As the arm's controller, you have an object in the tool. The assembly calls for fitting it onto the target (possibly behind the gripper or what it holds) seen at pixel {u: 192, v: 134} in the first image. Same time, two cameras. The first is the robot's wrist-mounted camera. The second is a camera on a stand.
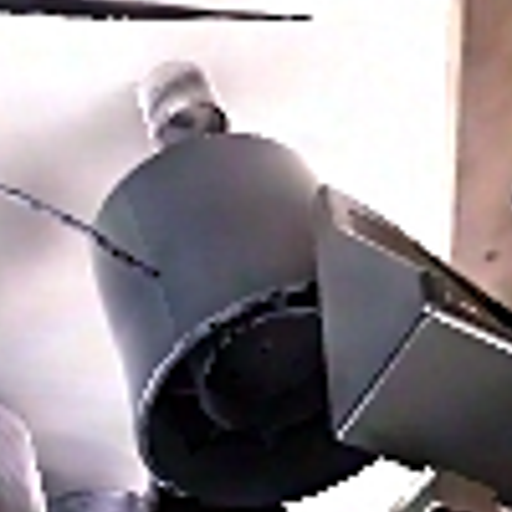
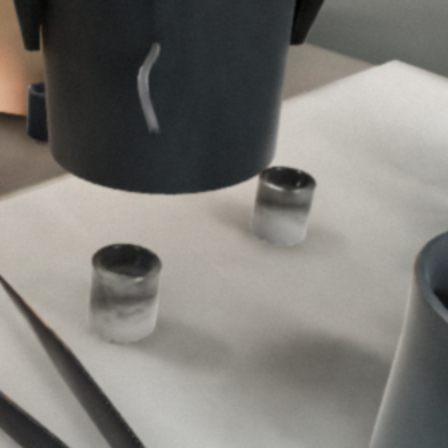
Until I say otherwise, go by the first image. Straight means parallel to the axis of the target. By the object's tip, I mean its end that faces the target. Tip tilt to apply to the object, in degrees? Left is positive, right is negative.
-4°
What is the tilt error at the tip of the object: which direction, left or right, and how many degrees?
Left, 4°
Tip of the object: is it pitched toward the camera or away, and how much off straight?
Away, 3°
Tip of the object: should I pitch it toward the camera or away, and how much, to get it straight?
Toward, 3°
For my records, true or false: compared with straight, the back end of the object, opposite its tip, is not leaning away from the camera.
True
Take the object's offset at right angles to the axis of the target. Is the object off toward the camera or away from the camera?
away from the camera
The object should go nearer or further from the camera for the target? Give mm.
Nearer, 3.0 mm.
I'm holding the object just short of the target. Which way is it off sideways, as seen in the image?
Left.
